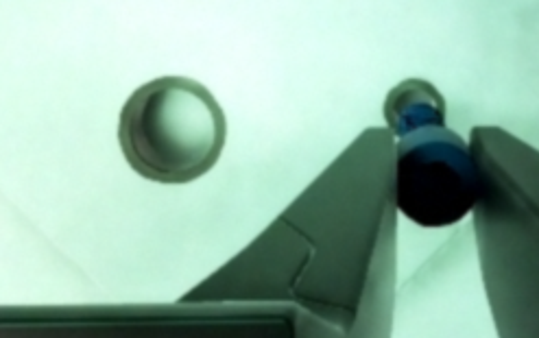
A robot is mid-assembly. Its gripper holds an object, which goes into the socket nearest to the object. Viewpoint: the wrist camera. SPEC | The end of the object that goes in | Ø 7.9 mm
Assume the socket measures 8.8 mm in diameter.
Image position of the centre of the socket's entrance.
(414, 110)

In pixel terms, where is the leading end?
(420, 123)

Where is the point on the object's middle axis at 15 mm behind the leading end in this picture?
(428, 153)

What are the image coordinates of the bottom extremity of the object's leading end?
(420, 146)

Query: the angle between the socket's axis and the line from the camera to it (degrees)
13

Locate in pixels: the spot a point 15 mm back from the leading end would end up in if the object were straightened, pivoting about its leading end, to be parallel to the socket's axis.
(426, 147)

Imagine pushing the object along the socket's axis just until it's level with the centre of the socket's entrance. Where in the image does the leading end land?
(415, 100)

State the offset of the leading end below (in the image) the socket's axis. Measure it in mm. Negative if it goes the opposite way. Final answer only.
-2

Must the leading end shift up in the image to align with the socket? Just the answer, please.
No

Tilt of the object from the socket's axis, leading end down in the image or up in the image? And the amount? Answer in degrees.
4 degrees up

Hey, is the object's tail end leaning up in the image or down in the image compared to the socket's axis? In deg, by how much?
4 degrees down
